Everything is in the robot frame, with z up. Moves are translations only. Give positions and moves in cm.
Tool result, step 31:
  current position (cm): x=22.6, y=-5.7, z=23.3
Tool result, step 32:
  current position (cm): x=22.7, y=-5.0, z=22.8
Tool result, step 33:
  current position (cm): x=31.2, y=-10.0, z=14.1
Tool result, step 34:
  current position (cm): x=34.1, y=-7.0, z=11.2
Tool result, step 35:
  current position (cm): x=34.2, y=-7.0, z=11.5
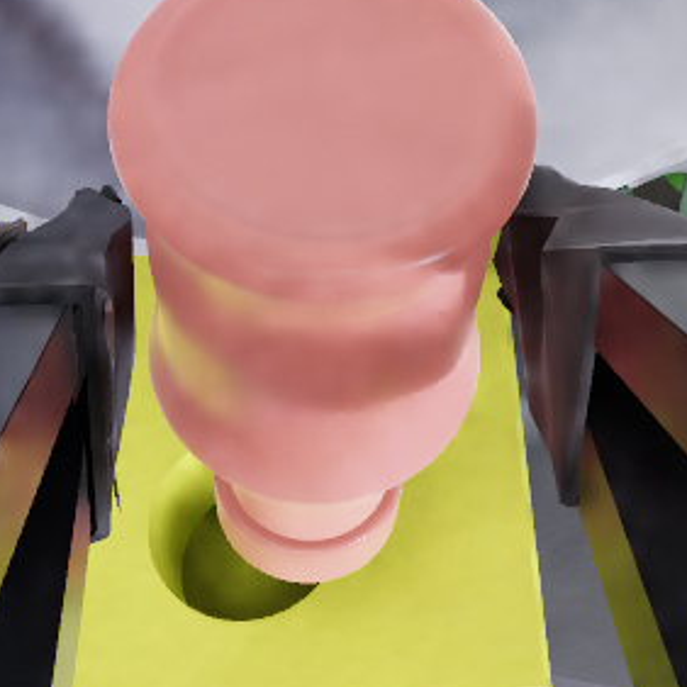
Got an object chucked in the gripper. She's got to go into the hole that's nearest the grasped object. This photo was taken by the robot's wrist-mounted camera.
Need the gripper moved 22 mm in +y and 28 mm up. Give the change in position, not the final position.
x=0.0, y=2.2, z=2.8
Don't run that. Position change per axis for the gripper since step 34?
x=0.1, y=0.0, z=0.3
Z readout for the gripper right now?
11.5 cm
